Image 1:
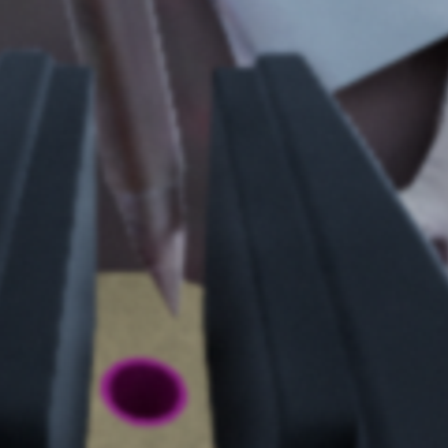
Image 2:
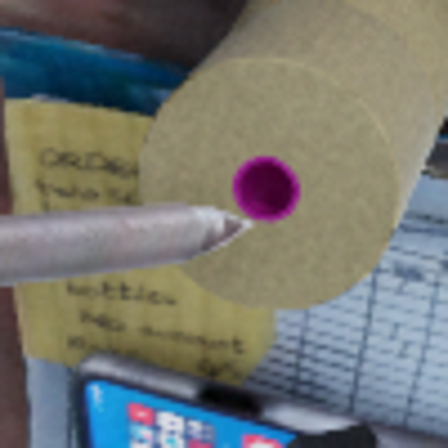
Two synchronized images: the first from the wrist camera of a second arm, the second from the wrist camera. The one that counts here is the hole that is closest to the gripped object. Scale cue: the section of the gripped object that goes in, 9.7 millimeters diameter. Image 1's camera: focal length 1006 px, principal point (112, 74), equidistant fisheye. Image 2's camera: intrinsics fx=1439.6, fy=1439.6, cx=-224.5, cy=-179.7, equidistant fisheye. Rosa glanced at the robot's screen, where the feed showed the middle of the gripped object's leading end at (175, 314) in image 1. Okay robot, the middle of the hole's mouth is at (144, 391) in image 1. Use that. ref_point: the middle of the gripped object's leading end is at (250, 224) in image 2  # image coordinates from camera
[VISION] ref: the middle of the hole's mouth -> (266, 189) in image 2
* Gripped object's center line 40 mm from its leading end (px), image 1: (114, 29)
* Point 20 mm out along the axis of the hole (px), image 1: (166, 299)
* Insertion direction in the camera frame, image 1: [-0.12, 0.82, 0.56]
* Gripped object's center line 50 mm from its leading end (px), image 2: (56, 245)
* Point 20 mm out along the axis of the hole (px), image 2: (234, 233)
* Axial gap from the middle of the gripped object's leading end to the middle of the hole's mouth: 17 mm
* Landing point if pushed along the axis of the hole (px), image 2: (275, 187)
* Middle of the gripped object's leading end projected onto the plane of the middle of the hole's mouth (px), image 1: (156, 389)

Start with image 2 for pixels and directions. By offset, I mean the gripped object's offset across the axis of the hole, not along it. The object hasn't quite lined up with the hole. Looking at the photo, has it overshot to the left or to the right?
It has overshot to the right.

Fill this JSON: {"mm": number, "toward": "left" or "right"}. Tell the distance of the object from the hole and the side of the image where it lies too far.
{"mm": 2, "toward": "right"}

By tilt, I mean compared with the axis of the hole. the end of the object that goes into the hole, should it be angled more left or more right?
left

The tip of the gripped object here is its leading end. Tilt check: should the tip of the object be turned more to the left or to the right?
left

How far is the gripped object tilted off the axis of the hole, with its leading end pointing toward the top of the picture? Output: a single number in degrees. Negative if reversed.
-14

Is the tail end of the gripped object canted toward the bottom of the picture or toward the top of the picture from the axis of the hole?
Up

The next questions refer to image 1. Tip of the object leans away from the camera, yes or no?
No

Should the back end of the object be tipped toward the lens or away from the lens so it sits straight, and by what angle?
Toward the lens, 13°
